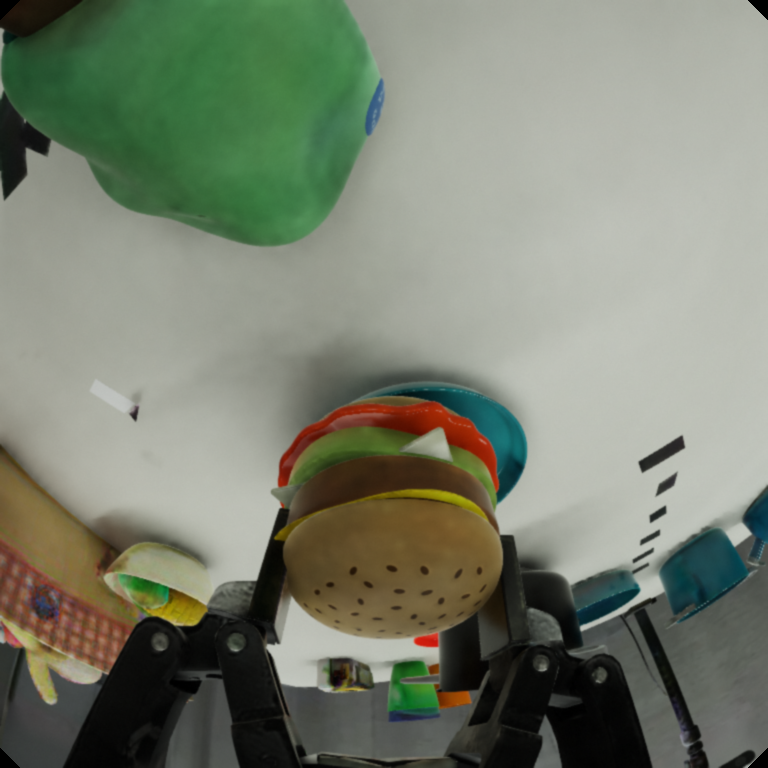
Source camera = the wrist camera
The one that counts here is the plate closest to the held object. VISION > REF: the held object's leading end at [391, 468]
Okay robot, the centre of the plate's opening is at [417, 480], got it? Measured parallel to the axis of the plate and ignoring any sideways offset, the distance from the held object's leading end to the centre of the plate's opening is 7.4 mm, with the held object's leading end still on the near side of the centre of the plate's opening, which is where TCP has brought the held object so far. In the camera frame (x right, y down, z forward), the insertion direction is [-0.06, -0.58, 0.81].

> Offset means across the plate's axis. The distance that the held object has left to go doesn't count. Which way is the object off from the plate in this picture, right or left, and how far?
Left, 10.0 mm

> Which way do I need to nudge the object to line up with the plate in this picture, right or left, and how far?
Right, 10.0 mm

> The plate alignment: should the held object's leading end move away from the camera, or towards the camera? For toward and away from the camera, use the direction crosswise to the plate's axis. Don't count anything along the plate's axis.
away

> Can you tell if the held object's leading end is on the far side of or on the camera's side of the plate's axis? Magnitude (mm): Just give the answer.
camera's side, 18.8 mm

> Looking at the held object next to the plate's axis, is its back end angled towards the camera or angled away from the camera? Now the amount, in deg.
towards, 4.1°

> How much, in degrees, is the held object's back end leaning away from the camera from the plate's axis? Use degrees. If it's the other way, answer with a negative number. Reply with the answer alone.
-4.1
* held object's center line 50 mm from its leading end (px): [395, 587]
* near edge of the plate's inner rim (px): [408, 392]
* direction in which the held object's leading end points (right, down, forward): [-0.01, -0.53, 0.85]
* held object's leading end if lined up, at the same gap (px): [419, 494]
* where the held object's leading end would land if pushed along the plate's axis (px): [389, 454]
